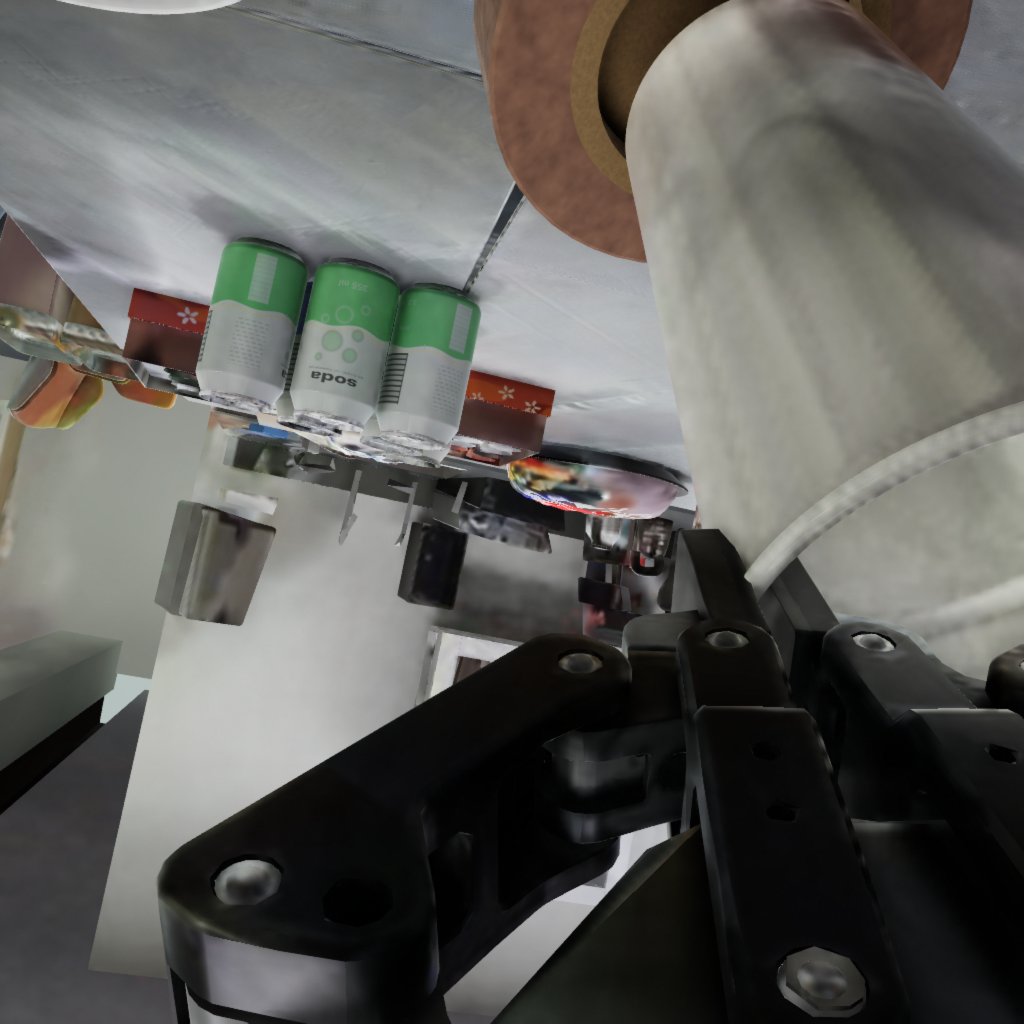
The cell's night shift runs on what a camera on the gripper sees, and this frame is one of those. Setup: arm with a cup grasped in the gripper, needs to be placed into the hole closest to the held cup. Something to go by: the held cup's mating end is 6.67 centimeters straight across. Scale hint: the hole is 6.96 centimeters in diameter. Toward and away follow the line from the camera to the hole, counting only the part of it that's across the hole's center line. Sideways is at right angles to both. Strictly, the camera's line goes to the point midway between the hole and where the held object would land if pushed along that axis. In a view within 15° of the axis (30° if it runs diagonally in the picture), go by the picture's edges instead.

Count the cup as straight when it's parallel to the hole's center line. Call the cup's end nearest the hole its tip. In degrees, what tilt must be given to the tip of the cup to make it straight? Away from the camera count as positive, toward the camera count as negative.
-3°
